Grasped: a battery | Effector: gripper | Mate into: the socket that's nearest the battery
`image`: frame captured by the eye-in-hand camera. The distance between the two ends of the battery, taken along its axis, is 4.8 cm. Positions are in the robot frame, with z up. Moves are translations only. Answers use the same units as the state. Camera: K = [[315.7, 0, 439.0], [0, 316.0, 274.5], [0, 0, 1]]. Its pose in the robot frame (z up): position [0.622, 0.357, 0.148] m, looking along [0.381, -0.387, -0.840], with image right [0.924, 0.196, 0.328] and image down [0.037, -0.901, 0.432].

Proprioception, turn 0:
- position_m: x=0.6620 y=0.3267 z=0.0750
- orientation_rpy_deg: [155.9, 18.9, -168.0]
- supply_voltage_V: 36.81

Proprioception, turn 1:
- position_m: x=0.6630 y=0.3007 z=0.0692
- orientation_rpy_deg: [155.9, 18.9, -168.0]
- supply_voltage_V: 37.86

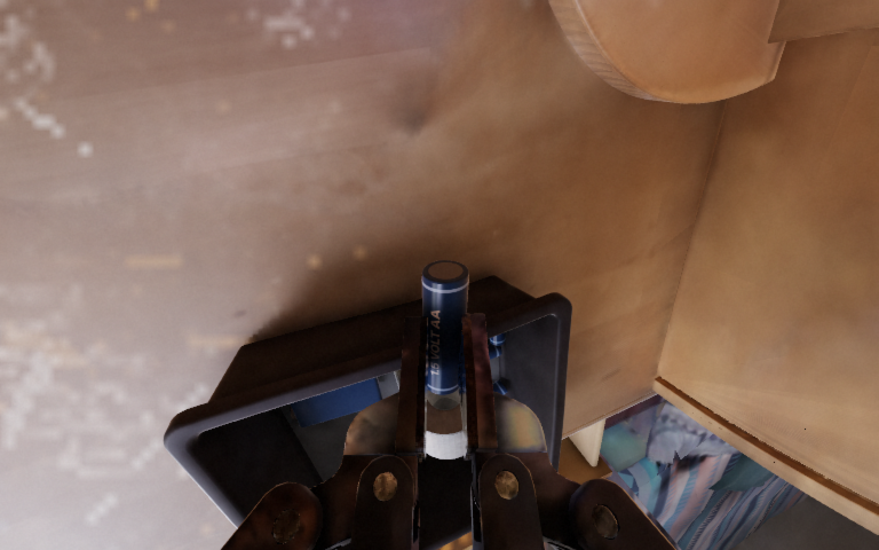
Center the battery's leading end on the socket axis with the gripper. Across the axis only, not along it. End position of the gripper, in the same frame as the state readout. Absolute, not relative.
x=0.6640 y=0.3018 z=0.0667
